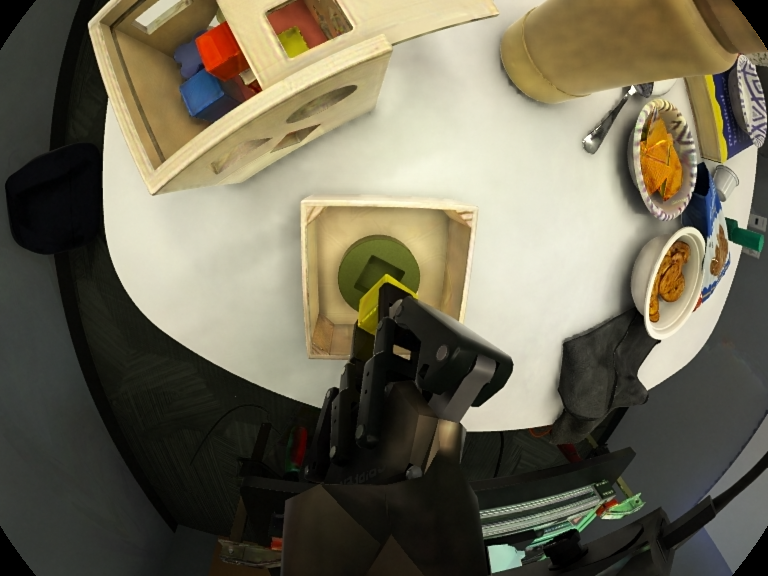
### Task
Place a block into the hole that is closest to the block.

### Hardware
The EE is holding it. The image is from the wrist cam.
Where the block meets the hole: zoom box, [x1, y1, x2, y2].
[310, 220, 460, 370]
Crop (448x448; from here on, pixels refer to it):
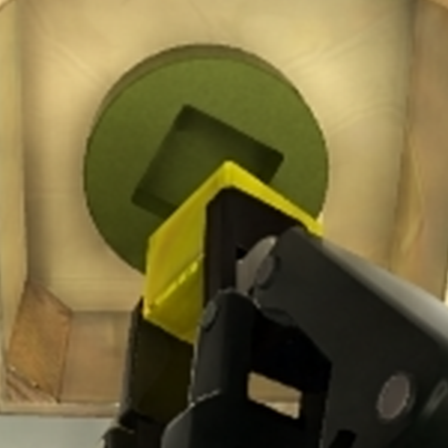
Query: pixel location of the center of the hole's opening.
x=207, y=178
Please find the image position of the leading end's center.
x=235, y=232
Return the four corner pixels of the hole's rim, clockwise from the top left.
x=184, y=101, x=286, y=155, x=228, y=250, x=128, y=201
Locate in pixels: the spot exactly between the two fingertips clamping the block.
x=218, y=267
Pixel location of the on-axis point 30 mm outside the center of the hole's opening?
x=215, y=215
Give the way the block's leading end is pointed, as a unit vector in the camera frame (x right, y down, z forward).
[-0.01, -0.58, 0.82]
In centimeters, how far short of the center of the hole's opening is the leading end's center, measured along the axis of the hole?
Can't tell exactly at this size: about 3.60 to 6.40 cm. A closer look would settle it.
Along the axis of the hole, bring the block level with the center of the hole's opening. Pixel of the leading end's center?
x=216, y=159
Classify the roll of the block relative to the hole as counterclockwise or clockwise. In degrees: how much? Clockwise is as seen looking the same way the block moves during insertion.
Clockwise, 10.0°
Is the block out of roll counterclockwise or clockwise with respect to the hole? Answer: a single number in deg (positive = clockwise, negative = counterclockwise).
10.0
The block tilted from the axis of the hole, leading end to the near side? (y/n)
Yes
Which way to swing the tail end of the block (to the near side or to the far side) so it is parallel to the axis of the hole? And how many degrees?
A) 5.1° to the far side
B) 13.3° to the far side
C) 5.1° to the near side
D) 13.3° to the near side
D
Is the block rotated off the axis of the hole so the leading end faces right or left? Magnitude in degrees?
Right, 7.0°
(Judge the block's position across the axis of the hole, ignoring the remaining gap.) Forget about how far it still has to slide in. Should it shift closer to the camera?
No
